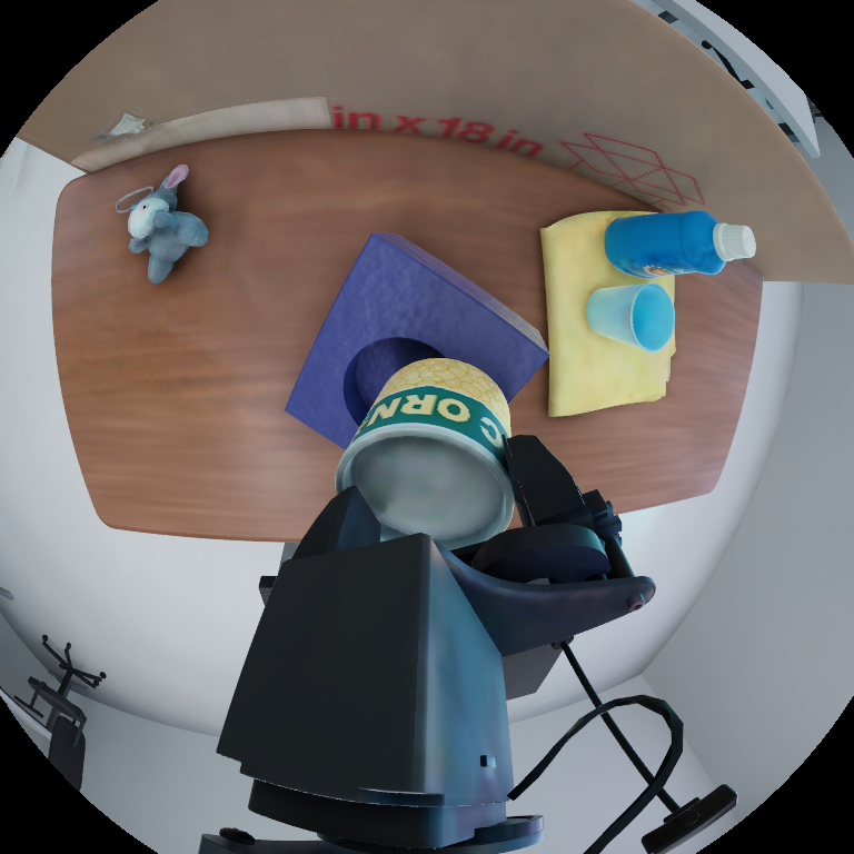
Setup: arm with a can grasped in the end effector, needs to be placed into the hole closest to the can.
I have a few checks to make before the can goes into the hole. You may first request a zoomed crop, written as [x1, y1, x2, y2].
[320, 290, 630, 600]
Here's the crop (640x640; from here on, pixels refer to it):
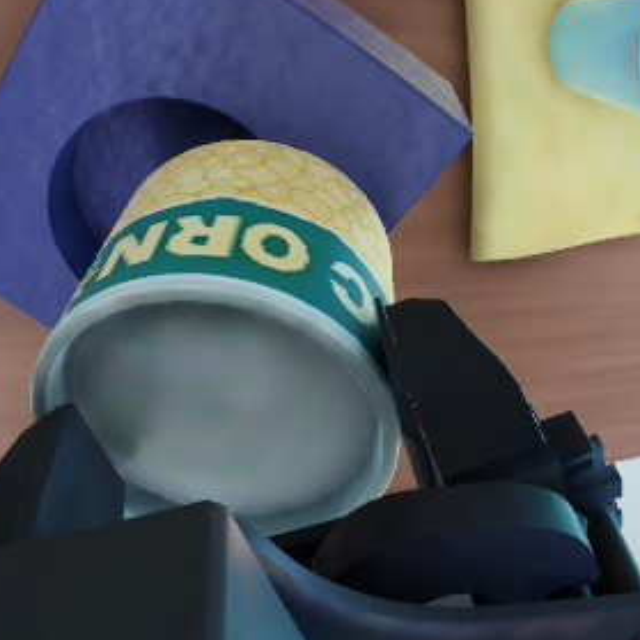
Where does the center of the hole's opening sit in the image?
[167, 221]
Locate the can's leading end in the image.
[252, 267]
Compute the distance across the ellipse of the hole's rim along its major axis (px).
256 px
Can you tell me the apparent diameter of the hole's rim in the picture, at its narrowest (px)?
223 px
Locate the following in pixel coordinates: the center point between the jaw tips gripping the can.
[240, 415]
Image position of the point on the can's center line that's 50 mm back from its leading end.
[217, 413]
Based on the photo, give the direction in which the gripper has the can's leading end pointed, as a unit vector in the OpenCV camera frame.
[0.16, -0.54, 0.83]
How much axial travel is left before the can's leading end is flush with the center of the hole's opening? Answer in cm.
1.64 cm
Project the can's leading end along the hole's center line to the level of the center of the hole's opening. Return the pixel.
[260, 235]
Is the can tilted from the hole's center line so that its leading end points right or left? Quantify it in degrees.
left, 1°
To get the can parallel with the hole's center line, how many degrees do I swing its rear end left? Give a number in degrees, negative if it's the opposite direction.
1
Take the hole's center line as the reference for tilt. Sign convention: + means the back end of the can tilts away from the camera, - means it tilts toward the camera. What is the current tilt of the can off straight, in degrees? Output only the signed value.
+2
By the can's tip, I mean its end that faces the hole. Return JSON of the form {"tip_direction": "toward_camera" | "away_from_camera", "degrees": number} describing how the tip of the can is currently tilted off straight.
{"tip_direction": "toward_camera", "degrees": 2}
